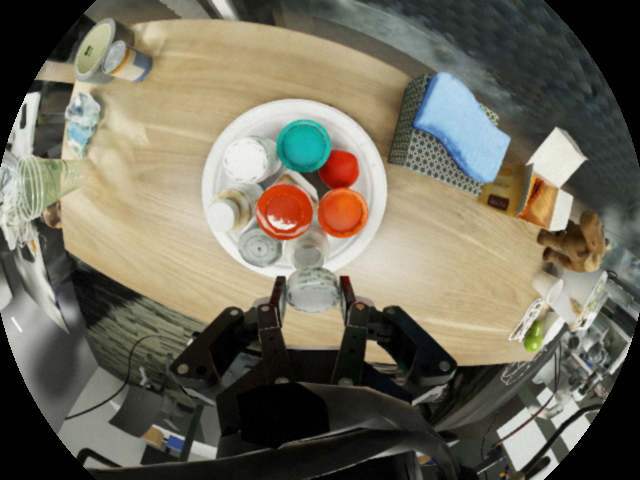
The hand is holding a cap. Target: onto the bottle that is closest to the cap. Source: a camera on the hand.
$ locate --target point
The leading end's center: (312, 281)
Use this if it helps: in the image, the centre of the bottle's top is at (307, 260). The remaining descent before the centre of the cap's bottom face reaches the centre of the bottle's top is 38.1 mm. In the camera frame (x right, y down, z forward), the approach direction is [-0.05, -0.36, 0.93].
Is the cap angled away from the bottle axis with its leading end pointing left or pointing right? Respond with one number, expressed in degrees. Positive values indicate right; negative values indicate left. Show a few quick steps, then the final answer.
Leading end at (312, 281)
10 mm back along its center line: (312, 292)
If it were straight, that would be at (312, 288)
The difference has a component of 0.1 px left
At about 1.37 px/mm, that's 0.1 / 1.37 = 0.1 mm
Its back end leans asin(0.1 / 10) = 1° that way, so its leading end points right
So: 1
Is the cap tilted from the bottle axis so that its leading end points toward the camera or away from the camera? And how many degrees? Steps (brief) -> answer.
If it were straight, the cap would be seen about 32° from end-on
It's seen about 51° from end-on
Its back end leans 51 - 32 = 19° away from the camera, so its leading end points toward the camera
So: Toward, 19°
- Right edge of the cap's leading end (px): (337, 281)
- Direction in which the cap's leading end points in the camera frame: [-0.04, -0.65, 0.76]
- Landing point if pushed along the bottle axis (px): (311, 259)
